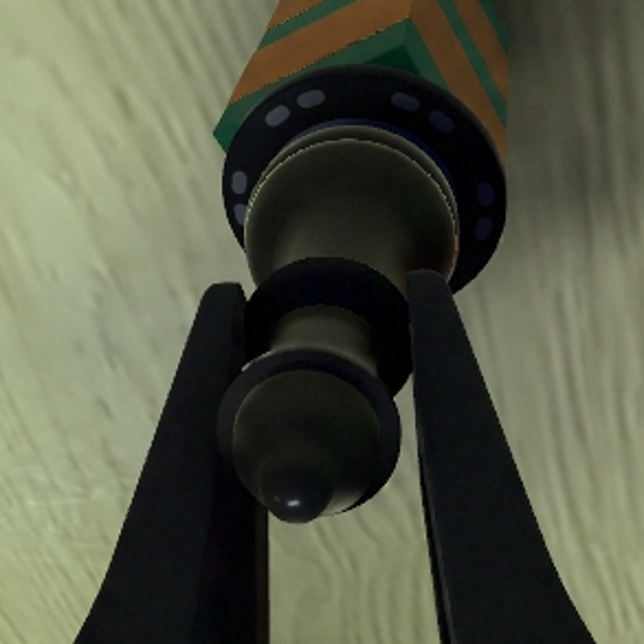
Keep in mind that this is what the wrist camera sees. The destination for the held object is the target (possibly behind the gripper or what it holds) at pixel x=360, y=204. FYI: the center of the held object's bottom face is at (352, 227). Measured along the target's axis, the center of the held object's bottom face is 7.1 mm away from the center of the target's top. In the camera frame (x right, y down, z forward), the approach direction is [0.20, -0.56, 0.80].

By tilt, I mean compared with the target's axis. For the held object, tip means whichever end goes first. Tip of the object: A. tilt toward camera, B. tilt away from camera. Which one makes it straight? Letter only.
A
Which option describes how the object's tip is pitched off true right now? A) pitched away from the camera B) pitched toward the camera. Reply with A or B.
A
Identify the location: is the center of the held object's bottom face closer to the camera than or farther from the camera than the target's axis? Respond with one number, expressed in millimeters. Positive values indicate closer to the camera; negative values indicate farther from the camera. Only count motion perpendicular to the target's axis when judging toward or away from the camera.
+0.9
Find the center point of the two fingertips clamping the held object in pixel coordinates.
(327, 298)
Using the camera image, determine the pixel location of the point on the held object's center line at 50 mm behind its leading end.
(317, 392)
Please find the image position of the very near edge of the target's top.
(391, 76)
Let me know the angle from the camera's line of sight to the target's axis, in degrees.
33°
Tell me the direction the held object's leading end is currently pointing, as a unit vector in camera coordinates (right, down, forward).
[0.14, -0.31, 0.94]
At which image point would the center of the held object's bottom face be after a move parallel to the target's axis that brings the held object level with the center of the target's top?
(359, 199)
